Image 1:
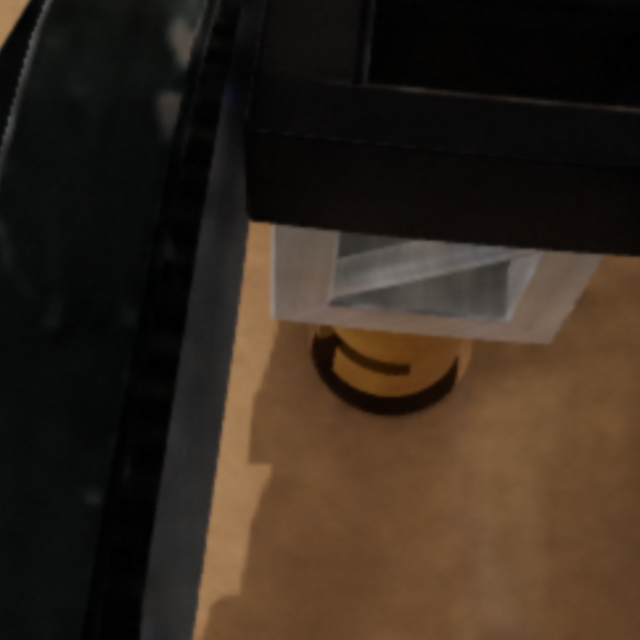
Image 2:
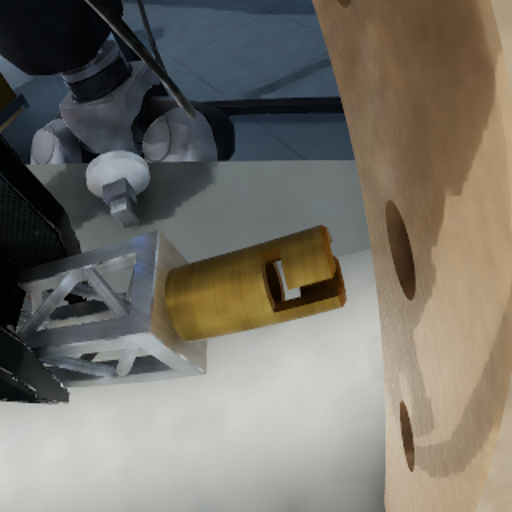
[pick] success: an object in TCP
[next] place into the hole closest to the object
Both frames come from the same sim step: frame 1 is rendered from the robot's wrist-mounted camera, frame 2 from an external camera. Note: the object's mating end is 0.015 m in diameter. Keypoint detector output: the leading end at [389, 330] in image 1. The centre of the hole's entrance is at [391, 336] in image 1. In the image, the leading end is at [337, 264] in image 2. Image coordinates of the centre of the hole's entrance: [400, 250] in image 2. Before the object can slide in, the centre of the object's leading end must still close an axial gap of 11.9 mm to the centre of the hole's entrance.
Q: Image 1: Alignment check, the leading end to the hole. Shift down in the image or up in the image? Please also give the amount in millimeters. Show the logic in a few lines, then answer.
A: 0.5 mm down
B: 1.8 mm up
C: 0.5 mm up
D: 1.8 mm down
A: Leading end at [389, 330], hole at [391, 336]
Gap along the axis ≈ 11.9 mm
Pushed straight in, it lands at [383, 352]
Its miss has a component of 15.0 px down in the image
Scale that way ≈ 8.49 px/mm
Offset = 15.0 / 8.49 = 1.8 mm
=> B
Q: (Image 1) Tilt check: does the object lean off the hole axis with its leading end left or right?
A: Left
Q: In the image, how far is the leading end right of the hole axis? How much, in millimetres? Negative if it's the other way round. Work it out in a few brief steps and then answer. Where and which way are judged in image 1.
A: Leading end at [389, 330], hole at [391, 336]
Gap along the axis ≈ 11.9 mm
Pushed straight in, it lands at [383, 352]
Its miss has a component of 8.0 px left
Scale that way ≈ 8.85 px/mm
Offset = 8.0 / 8.85 = 0.9 mm
=> -0.9
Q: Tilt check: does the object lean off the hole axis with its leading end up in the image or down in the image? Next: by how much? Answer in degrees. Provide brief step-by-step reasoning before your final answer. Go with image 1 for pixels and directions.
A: Leading end at [389, 330]
50 mm back along its center line: [452, 84]
If it were straight, that would be at [431, 171]
The difference has a component of 90.0 px up in the image
At about 13.94 px/mm, that's 90.0 / 13.94 = 6.5 mm
Its back end leans asin(6.5 / 50) = 7° that way, so its leading end points down in the image
=> Down, 7°
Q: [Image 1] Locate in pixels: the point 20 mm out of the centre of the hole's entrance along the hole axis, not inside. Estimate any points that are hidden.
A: [402, 296]
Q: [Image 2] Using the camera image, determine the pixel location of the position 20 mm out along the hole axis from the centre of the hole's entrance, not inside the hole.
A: [293, 276]
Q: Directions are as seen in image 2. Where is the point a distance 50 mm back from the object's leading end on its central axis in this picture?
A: [101, 320]
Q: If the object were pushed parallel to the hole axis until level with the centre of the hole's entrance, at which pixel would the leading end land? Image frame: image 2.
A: [401, 247]
